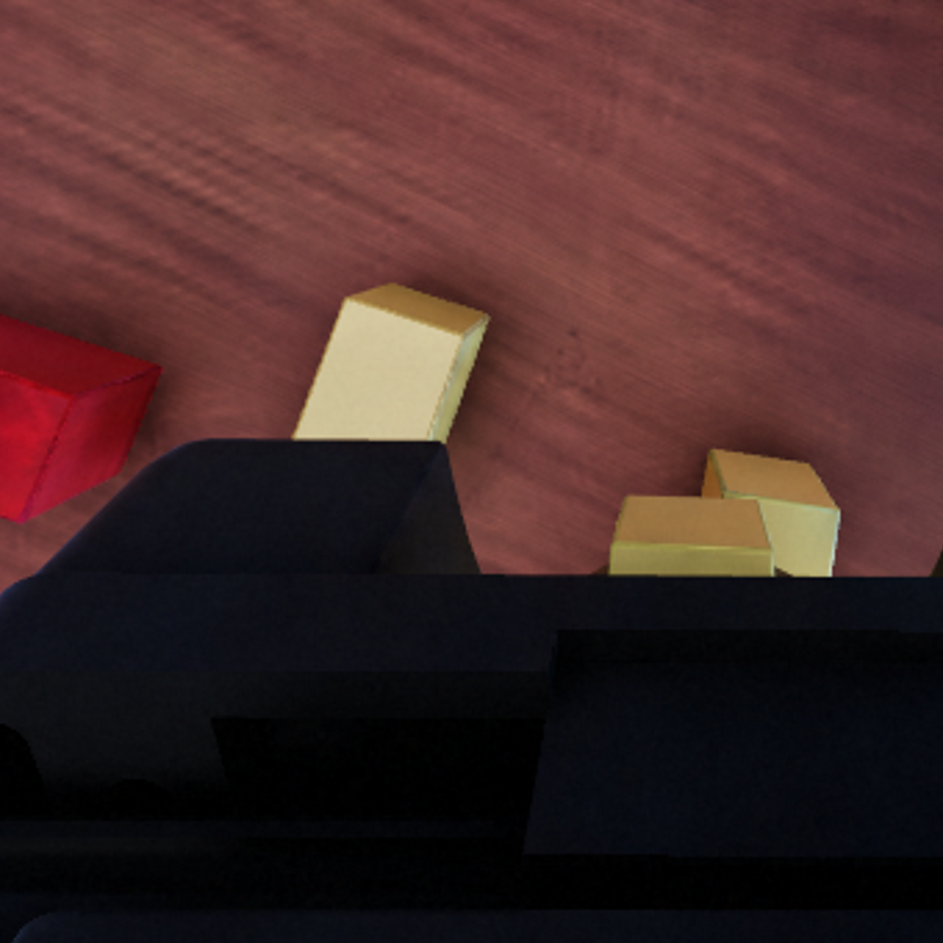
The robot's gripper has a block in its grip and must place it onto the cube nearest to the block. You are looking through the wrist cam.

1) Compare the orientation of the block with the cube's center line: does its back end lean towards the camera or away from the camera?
Towards
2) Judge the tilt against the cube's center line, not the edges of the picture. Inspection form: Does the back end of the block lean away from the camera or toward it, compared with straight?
The back end leans 7° toward the camera.
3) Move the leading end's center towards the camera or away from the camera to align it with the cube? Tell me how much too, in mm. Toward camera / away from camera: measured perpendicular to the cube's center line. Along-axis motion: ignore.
Away, 10.0 mm
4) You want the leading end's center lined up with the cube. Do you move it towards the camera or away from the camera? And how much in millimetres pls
Away, 10.0 mm
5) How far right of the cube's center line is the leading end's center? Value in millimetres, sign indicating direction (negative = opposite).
-18.1
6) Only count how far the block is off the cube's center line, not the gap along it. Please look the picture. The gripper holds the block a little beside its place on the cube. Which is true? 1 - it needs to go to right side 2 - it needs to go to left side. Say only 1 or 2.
1
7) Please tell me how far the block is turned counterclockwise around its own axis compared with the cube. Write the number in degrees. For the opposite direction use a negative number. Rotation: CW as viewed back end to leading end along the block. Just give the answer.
+8
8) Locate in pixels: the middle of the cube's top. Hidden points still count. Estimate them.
(772, 565)
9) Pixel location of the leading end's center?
(689, 566)
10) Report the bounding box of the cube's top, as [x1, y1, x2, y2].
[700, 491, 842, 641]
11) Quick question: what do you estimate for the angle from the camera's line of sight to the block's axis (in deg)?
20 degrees
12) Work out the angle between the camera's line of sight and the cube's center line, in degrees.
29 degrees
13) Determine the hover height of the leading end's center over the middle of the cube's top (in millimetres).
8.3 mm
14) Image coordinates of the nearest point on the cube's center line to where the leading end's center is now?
(780, 585)
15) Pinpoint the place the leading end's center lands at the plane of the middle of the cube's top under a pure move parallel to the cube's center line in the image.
(686, 548)
